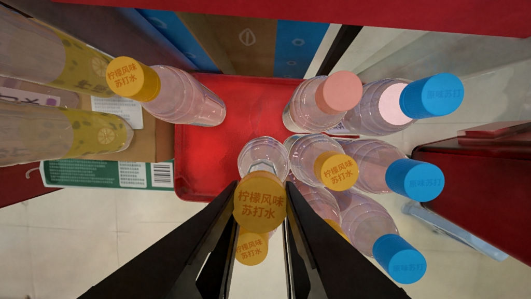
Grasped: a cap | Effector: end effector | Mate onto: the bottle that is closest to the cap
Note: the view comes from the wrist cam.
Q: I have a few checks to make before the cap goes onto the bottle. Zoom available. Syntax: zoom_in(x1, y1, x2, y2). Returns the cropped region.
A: zoom_in(200, 160, 310, 270)
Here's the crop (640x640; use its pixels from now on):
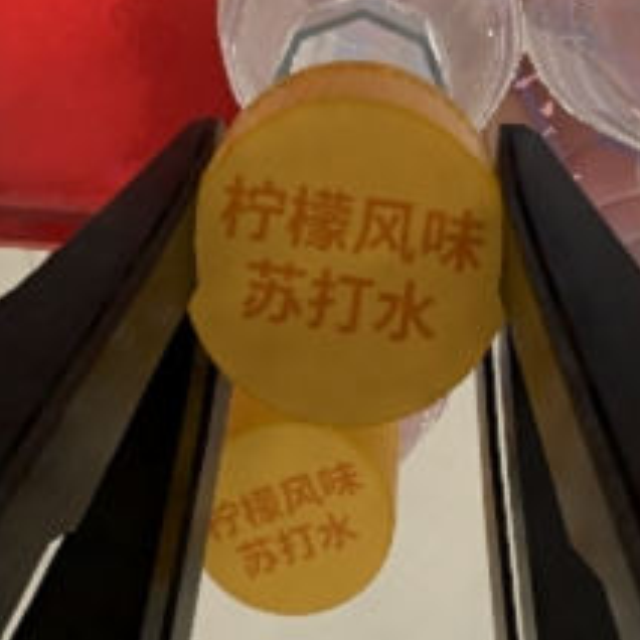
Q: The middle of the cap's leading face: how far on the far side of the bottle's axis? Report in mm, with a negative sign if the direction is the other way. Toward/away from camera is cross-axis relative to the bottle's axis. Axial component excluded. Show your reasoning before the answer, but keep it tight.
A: Leading end at (353, 203), bottle at (359, 100)
Gap along the axis ≈ 29.0 mm
Pushed straight on, it lands at (362, 125)
Its miss has a component of 24.5 px further from the camera
Scale that way ≈ 7.05 px/mm
Offset = 24.5 / 7.05 = 3.5 mm
Answer: 3.5
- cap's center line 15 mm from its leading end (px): (348, 251)
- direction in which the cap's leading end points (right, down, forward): [0.00, -0.01, 1.00]
